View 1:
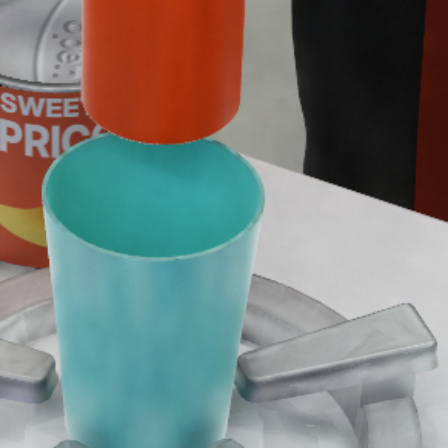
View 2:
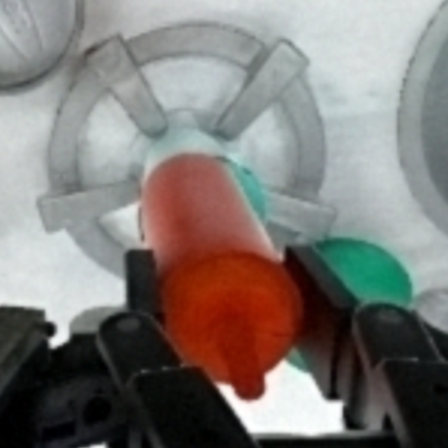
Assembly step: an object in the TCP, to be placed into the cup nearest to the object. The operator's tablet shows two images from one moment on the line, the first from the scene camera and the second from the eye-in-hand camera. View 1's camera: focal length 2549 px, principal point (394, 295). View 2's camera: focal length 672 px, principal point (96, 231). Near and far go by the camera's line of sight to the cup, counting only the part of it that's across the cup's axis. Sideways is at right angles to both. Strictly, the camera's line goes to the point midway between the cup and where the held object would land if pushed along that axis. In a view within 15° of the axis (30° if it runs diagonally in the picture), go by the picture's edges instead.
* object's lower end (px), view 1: (160, 99)
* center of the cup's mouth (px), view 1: (153, 191)
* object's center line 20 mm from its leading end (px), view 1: (163, 23)
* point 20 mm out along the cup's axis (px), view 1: (156, 116)
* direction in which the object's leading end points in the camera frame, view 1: [-0.08, 0.77, 0.64]
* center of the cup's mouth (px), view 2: (202, 218)
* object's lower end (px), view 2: (190, 199)
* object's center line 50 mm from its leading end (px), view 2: (208, 258)
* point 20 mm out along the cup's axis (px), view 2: (209, 237)
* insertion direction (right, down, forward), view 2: [0.03, -0.36, 0.93]
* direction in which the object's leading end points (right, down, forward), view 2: [0.03, -0.37, 0.93]
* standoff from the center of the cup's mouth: 14.7 mm
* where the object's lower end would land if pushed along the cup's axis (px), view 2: (186, 186)
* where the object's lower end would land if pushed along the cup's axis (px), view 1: (159, 154)
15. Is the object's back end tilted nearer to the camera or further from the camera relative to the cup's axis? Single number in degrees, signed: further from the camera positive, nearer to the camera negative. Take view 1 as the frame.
-1
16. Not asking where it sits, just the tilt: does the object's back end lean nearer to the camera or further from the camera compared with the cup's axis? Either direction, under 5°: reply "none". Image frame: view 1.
none
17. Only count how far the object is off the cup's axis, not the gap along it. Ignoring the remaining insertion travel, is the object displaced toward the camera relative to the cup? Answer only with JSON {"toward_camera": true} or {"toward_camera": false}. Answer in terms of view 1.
{"toward_camera": false}
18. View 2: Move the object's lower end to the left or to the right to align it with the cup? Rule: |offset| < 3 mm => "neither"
neither
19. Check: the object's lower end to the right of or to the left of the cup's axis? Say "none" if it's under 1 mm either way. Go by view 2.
left
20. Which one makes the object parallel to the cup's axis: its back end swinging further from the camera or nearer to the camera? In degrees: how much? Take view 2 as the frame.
nearer, 1°
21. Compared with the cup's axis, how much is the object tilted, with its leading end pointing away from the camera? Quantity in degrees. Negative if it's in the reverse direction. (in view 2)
-1
